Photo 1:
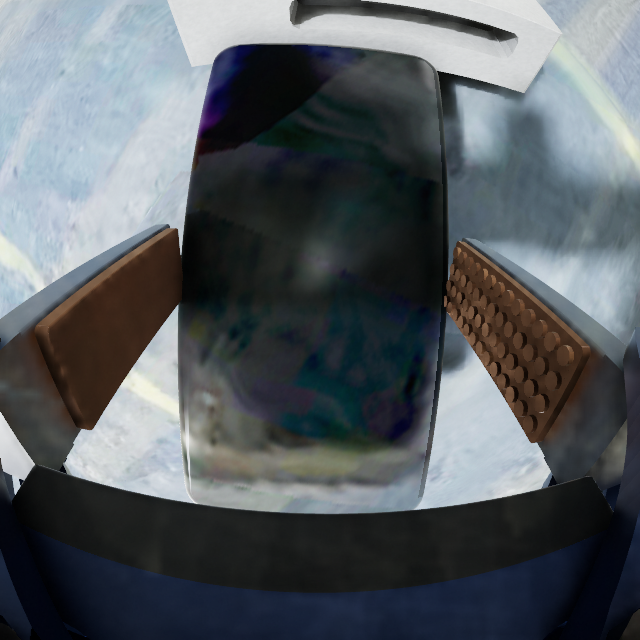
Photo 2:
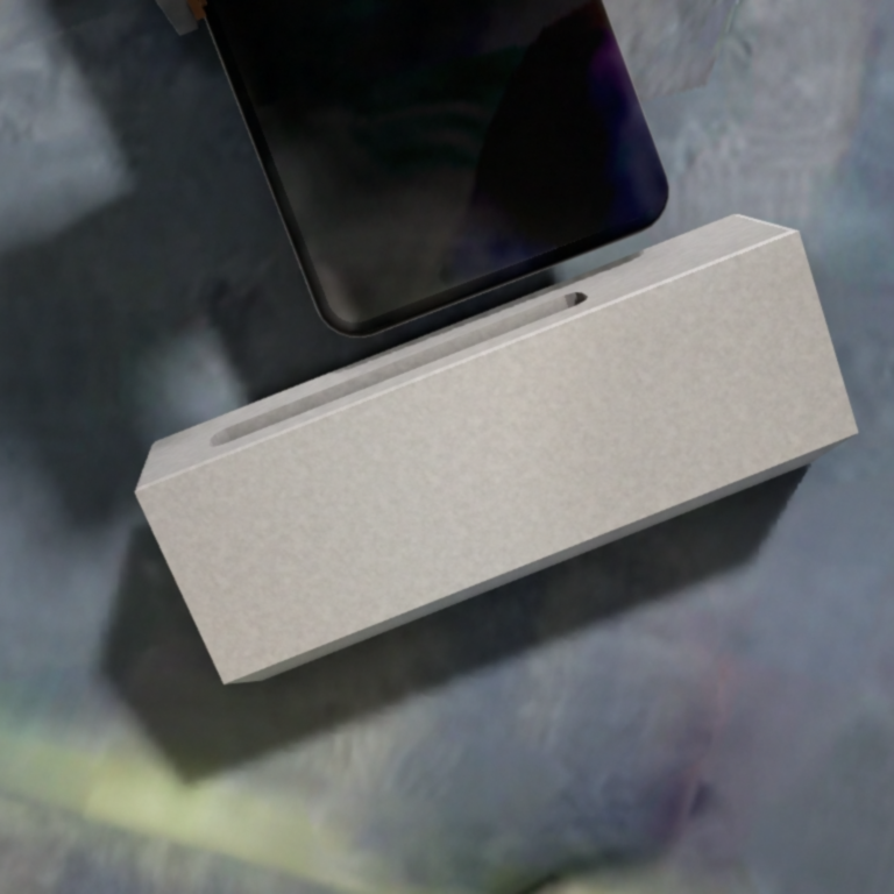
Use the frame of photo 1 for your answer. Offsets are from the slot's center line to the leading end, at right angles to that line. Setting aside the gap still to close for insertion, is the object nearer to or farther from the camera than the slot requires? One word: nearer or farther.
farther

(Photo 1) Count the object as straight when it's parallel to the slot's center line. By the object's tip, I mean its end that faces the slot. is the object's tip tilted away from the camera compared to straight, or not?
no

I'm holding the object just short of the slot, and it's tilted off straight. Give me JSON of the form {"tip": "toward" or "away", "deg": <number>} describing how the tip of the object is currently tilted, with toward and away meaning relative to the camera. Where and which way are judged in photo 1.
{"tip": "toward", "deg": 12}

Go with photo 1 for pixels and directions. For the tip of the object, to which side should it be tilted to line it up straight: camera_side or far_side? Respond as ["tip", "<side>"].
["tip", "far_side"]

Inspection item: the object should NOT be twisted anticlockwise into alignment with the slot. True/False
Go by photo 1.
False

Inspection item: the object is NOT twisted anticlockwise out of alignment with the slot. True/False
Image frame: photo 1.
True

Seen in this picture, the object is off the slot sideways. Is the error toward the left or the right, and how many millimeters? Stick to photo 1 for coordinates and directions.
Toward the left, 29.6 mm

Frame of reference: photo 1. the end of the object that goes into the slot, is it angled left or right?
right

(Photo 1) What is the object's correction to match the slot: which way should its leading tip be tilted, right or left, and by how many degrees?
Left, 3 degrees

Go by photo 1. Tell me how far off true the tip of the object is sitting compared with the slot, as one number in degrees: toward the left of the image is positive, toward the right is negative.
-3°
